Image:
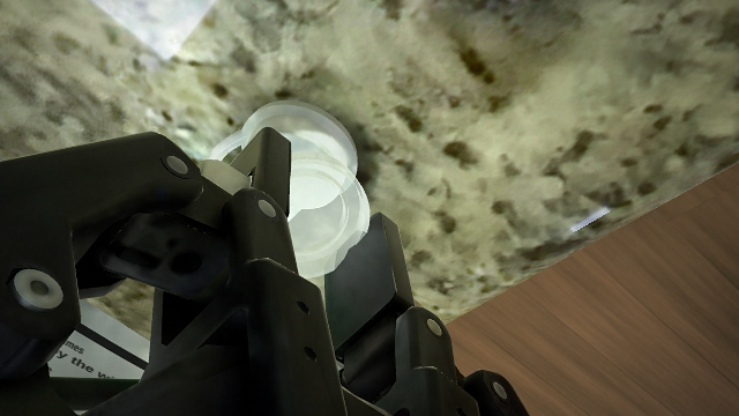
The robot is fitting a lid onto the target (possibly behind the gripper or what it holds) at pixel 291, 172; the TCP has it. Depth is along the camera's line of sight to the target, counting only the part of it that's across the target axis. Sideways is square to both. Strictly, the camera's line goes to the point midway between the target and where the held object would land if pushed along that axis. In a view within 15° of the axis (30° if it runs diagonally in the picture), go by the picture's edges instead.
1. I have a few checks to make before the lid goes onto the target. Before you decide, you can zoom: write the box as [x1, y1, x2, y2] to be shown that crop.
[210, 70, 440, 300]
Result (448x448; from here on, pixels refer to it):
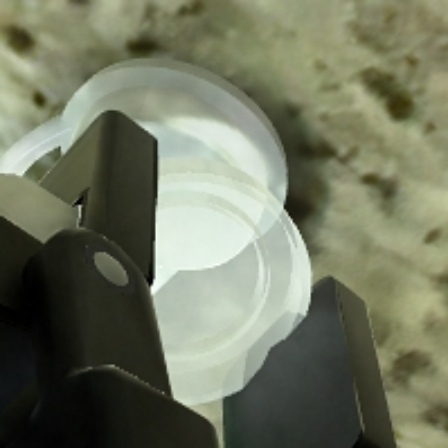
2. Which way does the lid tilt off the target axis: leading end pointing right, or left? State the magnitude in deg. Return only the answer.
Left, 13°
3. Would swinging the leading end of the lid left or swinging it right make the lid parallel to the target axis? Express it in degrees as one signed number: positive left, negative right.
-13
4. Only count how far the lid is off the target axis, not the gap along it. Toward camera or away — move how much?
1.3 mm toward the camera.
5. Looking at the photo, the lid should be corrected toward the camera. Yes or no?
Yes
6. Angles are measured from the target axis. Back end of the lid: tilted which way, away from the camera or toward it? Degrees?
Toward the camera, 24°
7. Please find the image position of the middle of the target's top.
(158, 198)
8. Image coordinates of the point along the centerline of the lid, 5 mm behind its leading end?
(182, 286)
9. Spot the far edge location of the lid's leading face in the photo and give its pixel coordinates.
(147, 375)
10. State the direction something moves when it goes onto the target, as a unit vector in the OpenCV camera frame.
[0.18, -0.65, 0.74]
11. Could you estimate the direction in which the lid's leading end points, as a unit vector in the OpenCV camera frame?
[-0.18, -0.41, 0.90]
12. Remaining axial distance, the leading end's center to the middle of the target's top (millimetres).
9.8 mm
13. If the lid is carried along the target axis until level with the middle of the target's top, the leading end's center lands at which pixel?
(197, 221)
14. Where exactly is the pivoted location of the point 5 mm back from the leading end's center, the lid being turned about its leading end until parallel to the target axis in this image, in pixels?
(168, 295)
